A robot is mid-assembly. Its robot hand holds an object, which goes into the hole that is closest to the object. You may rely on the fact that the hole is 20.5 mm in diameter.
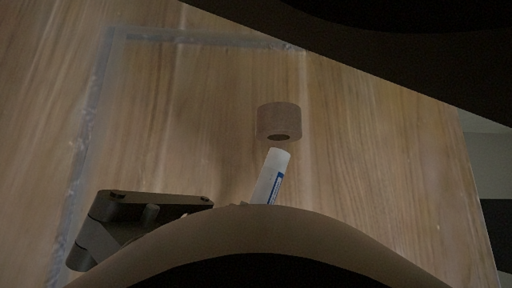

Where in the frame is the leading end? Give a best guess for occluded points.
[280, 151]
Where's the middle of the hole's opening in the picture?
[278, 137]
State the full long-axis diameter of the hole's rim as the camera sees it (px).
23 px
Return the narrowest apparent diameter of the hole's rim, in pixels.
7 px
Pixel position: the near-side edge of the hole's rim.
[278, 134]
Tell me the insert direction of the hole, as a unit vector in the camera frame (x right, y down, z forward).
[0.02, -0.97, 0.26]
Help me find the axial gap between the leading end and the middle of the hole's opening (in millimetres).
15.6 mm
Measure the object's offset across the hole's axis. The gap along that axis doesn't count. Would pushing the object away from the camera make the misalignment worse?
No
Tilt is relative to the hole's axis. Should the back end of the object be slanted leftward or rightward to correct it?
It should be slanted rightward.
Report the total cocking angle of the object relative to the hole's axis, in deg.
20°
